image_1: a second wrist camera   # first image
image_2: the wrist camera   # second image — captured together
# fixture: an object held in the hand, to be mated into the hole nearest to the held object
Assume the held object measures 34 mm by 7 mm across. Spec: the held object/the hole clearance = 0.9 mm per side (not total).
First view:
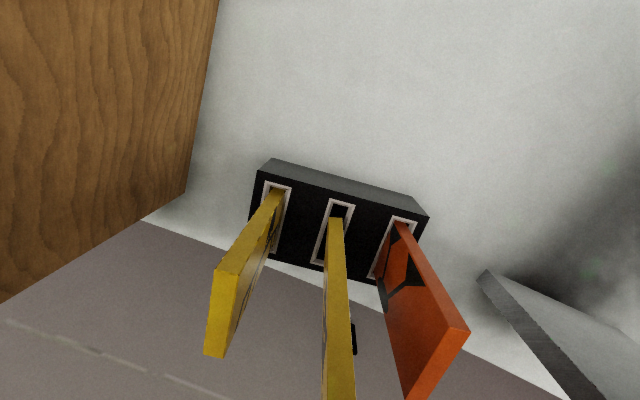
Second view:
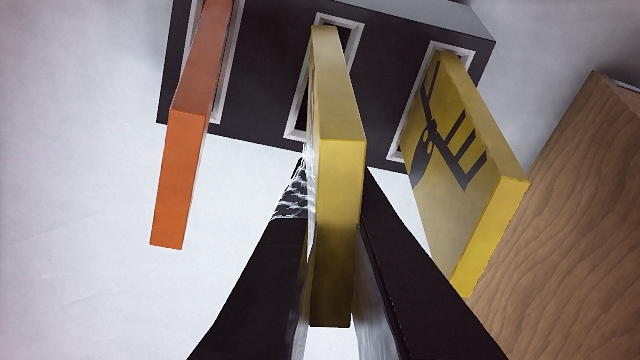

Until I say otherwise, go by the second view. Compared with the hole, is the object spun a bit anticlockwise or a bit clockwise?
anticlockwise
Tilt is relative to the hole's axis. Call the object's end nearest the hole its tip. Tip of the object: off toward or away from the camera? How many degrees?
Away, 10°
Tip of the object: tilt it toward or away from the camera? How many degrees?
Toward, 10°
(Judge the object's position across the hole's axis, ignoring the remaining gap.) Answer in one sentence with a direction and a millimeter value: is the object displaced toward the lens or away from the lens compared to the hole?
It is displaced 2 mm toward the lens.
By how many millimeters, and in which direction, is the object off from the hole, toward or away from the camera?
2 mm toward the camera
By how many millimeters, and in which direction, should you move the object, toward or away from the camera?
2 mm away from the camera
